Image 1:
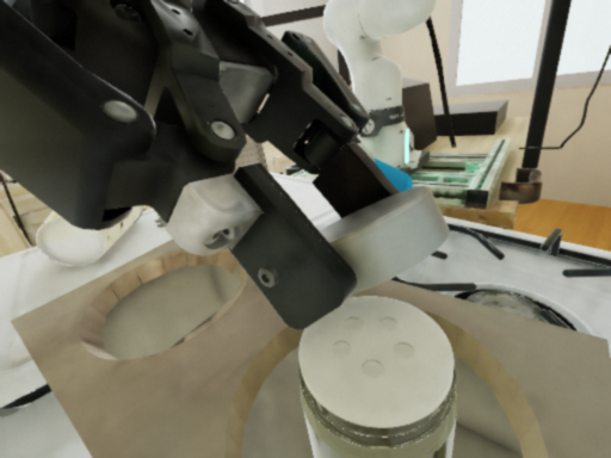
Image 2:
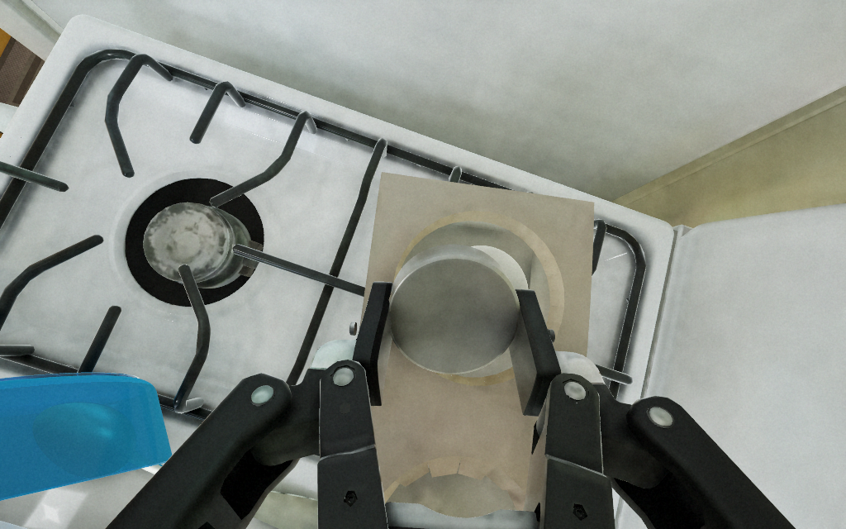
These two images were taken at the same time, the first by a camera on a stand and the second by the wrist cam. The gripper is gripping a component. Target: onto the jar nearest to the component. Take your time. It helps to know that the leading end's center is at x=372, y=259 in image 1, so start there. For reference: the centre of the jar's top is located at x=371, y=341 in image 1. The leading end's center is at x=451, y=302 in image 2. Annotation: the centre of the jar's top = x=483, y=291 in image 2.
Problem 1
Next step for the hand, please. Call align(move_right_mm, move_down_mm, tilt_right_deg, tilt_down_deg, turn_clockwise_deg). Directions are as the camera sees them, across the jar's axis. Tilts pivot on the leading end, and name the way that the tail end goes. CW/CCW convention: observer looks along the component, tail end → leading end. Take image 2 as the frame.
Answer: align(16.5, -4.8, 6, -27, 0)
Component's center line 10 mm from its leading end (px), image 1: x=357, y=229
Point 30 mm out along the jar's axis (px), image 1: x=364, y=242
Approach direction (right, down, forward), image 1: [0.14, 0.89, 0.43]
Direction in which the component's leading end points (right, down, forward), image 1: [0.45, 0.89, 0.06]
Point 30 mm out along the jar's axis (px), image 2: x=508, y=286
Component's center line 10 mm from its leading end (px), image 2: x=452, y=314
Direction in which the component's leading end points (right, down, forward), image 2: [0.01, -0.33, 0.95]
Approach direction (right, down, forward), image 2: [-0.11, 0.14, 0.99]
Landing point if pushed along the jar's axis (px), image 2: x=444, y=303
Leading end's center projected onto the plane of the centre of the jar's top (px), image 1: x=374, y=299
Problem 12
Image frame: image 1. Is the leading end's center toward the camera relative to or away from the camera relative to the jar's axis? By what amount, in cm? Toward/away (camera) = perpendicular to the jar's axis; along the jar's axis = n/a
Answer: Away, 1.71 cm
